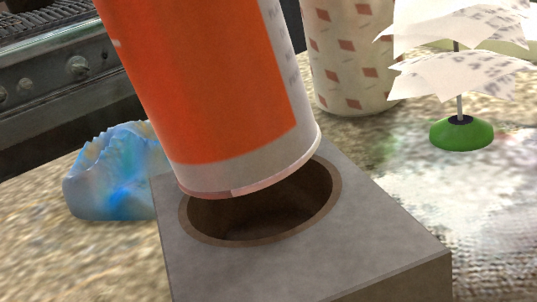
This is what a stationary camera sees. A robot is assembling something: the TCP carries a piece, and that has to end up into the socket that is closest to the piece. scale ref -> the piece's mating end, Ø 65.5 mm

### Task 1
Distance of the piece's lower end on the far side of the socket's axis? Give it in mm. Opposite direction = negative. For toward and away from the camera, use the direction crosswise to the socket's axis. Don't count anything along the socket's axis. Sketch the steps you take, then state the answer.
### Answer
Leading end at (248, 154), socket at (258, 191)
Gap along the axis ≈ 17.9 mm
Pushed straight in, it lands at (257, 188)
Its miss has a component of 3.6 px further from the camera
Scale that way ≈ 1.18 px/mm
Offset = 3.6 / 1.18 = 3.1 mm
Final answer: 3.1
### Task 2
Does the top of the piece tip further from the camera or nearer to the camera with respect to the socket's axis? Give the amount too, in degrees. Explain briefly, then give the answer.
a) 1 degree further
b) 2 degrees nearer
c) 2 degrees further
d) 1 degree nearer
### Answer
Leading end at (248, 154)
50 mm back along its center line: (206, 46)
If it were straight, that would be at (220, 43)
The difference has a component of 1.0 px further from the camera
At about 0.64 px/mm, that's 1.0 / 0.64 = 1.6 mm
Its top leans asin(1.6 / 50) = 2° that way, so its leading end points nearer to the camera
Final answer: c
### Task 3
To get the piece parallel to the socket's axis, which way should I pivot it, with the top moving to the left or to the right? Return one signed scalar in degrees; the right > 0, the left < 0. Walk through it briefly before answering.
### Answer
Leading end at (248, 154)
50 mm back along its center line: (206, 46)
If it were straight, that would be at (220, 43)
The difference has a component of 14.1 px to the left
At about 2.58 px/mm, that's 14.1 / 2.58 = 5.5 mm
Its top leans asin(5.5 / 50) = 6° that way, so its leading end points to the right
Final answer: 6
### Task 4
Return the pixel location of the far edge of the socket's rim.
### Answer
(250, 158)
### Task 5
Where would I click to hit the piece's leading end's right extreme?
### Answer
(319, 129)
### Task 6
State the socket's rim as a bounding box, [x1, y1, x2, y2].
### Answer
[186, 154, 332, 240]
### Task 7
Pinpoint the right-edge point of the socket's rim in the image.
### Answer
(330, 173)
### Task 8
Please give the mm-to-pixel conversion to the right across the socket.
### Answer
2.2
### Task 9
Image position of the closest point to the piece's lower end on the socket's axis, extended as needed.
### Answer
(250, 157)
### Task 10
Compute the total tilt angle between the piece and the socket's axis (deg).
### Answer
7 degrees
